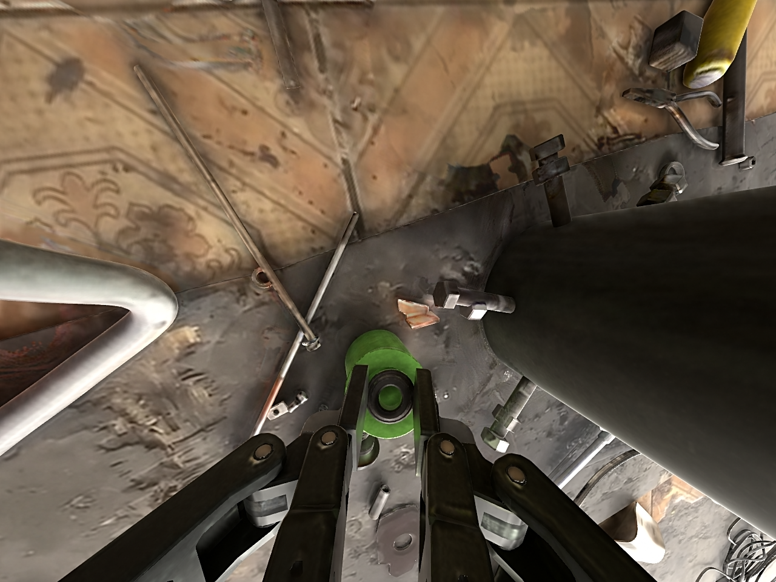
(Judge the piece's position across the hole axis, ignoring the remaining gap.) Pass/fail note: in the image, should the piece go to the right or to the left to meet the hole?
To the left
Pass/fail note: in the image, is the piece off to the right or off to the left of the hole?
Off to the right
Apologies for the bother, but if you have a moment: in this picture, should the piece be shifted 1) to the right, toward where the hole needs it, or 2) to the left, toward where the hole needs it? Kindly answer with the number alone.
2
